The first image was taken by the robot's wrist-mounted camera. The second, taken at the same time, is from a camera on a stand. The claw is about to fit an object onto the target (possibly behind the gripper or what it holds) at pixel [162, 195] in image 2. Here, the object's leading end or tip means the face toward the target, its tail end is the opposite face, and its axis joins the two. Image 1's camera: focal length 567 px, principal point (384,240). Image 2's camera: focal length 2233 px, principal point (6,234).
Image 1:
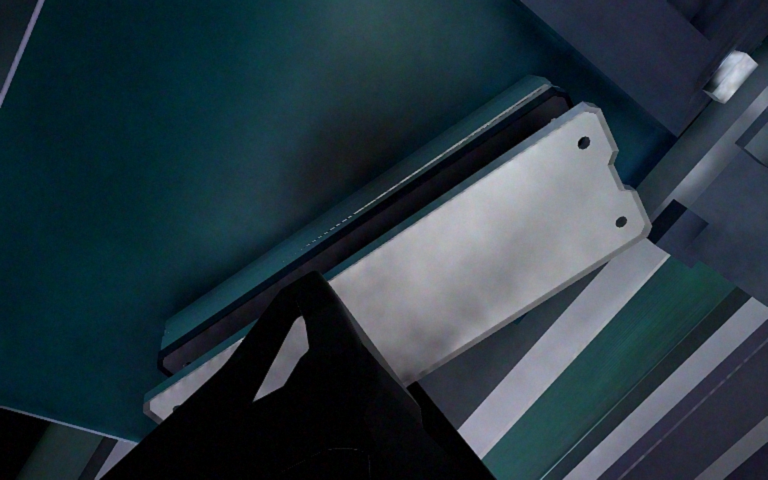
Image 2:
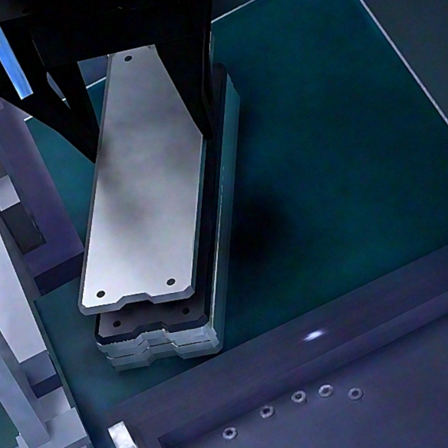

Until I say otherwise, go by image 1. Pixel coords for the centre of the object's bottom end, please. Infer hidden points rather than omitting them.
(396,311)

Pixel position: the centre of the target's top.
(387,283)

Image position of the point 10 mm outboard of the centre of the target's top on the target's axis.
(392,299)

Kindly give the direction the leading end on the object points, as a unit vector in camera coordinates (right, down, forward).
[-0.18, -0.45, 0.87]

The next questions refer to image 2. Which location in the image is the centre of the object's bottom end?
(150,168)

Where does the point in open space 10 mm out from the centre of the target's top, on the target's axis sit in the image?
(155,180)

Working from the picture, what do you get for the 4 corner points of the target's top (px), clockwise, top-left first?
(123,85), (225,62), (206,320), (93,341)

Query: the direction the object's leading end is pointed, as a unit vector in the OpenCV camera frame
[0.37, 0.66, 0.66]

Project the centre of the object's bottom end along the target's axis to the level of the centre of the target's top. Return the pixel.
(164,195)

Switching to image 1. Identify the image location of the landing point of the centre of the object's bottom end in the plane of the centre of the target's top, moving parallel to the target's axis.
(386,281)

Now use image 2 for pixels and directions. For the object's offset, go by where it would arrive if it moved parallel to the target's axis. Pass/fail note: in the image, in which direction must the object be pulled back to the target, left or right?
Left

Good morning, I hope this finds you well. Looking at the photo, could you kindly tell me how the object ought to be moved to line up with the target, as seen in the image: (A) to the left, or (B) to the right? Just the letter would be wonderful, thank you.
A

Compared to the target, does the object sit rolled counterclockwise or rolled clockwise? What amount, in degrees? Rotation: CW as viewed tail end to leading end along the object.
0.4° clockwise

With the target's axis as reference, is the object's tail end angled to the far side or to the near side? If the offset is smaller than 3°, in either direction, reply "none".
none

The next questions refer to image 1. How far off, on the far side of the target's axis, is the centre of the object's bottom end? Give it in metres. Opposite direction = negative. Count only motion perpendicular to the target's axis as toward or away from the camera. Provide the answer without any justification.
-0.0008
